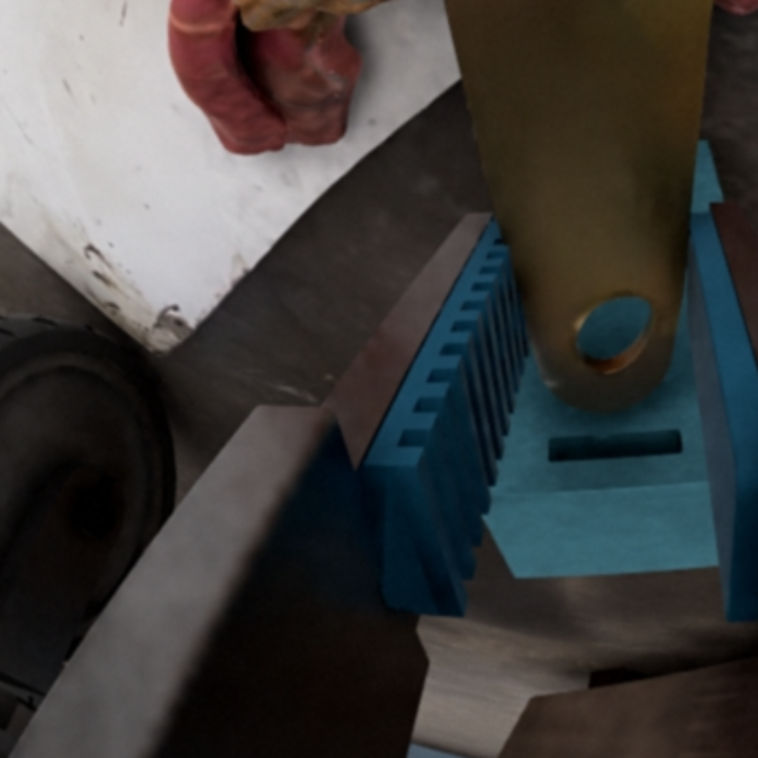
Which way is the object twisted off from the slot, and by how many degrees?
Counterclockwise, 6°

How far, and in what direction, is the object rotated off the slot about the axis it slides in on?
6 degrees counterclockwise

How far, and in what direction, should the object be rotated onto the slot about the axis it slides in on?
6 degrees clockwise

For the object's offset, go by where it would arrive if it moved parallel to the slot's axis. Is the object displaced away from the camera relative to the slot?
Yes
